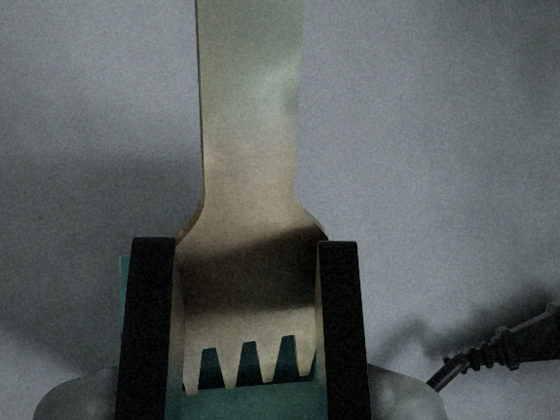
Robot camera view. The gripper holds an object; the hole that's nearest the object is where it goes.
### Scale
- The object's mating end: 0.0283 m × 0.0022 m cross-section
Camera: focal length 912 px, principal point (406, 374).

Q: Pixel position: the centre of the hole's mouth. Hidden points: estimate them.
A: (239, 375)
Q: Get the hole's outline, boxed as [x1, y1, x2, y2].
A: [159, 360, 319, 392]
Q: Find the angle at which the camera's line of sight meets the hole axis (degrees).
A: 39 deg
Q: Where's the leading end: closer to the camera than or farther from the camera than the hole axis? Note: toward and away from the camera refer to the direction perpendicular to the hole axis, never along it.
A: closer
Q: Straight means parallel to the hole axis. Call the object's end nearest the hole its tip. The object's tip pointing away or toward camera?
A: away
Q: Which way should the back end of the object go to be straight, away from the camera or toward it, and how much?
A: Away from the camera, 2 degrees.
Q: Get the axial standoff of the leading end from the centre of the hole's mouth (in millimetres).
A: 0 mm
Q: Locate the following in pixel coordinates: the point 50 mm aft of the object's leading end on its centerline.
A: (248, 195)
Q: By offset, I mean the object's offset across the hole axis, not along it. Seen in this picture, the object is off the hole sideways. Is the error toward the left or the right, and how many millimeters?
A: Toward the right, 2 mm
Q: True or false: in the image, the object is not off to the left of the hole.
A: True
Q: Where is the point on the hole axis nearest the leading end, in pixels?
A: (239, 375)
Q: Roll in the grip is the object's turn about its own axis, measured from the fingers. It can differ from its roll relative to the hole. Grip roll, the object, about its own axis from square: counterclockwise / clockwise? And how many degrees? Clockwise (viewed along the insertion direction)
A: counterclockwise, 12 deg
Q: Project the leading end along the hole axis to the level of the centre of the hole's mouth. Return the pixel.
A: (248, 382)
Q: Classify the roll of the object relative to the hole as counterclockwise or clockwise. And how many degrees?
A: counterclockwise, 7 deg
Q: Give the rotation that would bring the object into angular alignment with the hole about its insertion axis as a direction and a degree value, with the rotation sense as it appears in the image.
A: clockwise 7 deg
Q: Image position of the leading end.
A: (248, 381)
